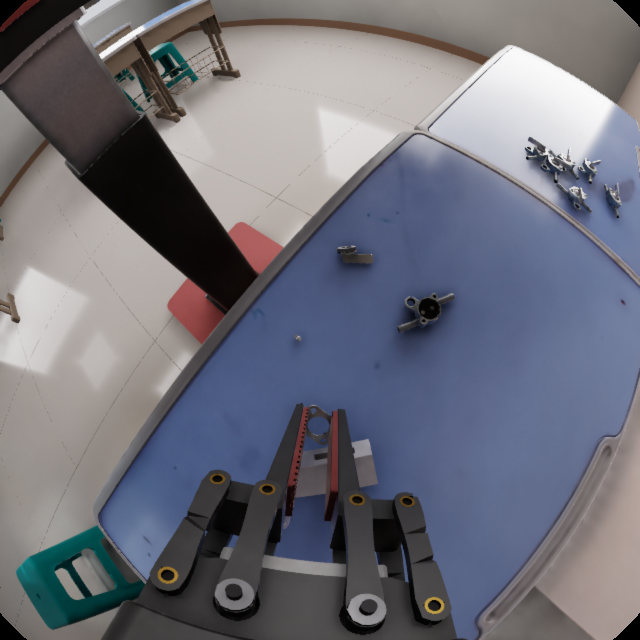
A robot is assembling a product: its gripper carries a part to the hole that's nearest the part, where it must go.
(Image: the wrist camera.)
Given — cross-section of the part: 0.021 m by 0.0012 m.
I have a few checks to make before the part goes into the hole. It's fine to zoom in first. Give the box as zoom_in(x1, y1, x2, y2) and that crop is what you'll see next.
zoom_in(250, 370, 360, 480)
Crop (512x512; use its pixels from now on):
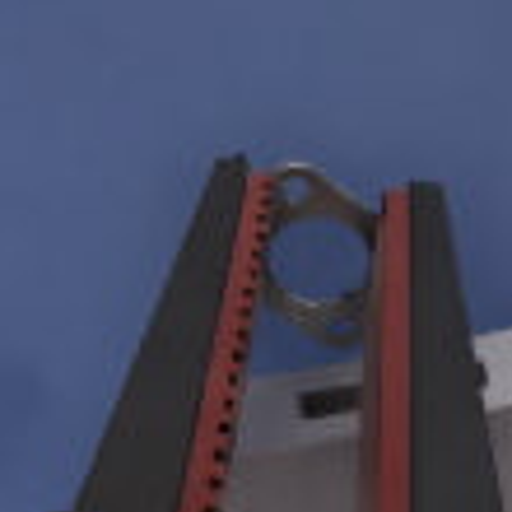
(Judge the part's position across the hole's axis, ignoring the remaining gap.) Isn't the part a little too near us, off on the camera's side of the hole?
No
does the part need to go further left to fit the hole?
no
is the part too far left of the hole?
yes
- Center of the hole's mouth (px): [390, 391]
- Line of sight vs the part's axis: 56 degrees
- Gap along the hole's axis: 1.9 mm
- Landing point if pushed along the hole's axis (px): [350, 358]
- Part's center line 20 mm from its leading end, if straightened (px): [313, 229]
